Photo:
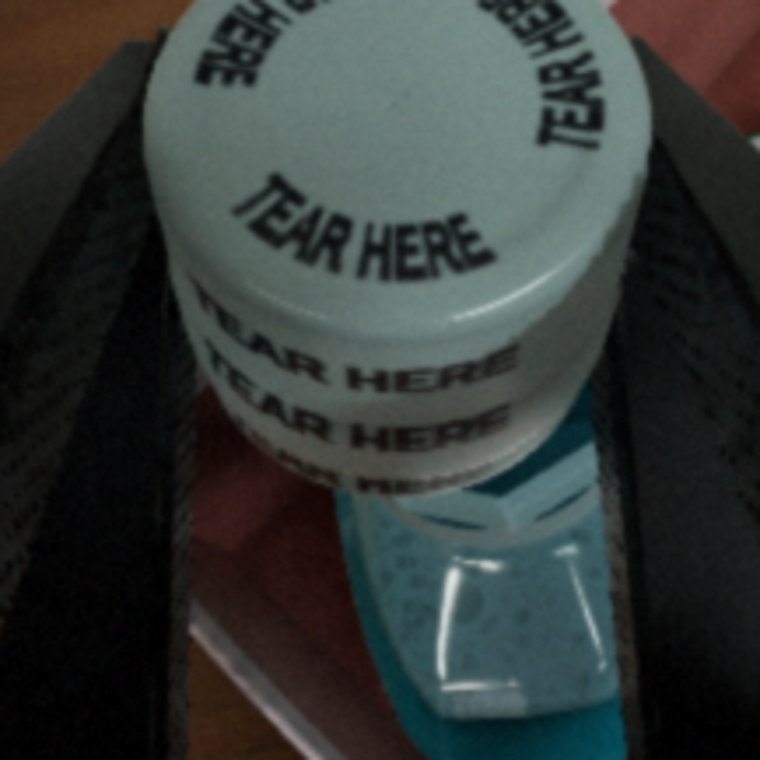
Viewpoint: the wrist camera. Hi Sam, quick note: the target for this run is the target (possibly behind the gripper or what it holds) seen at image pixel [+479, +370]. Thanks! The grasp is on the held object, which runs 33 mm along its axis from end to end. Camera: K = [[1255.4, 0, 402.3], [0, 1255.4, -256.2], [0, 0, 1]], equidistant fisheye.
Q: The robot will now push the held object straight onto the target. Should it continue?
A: No. Swing the held object's rear end 10 degrees left and 2 degrees toward the camera, pivoting on its lower end. Move the held object 4.6 mm right and 3.7 mm toward the camera. Then slide it straight on.
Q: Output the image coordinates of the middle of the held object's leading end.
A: (397, 316)
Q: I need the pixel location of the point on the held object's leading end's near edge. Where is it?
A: (469, 489)
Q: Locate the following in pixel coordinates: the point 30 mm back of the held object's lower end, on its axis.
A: (397, 119)
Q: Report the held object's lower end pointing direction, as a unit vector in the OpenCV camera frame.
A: [0.00, 0.77, 0.64]
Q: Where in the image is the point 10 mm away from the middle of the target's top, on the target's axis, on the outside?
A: (468, 336)
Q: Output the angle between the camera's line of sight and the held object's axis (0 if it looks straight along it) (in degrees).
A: 24 degrees
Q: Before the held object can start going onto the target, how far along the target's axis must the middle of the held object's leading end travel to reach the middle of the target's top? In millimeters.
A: 10.4 mm
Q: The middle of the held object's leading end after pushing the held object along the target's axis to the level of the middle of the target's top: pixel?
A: (415, 353)
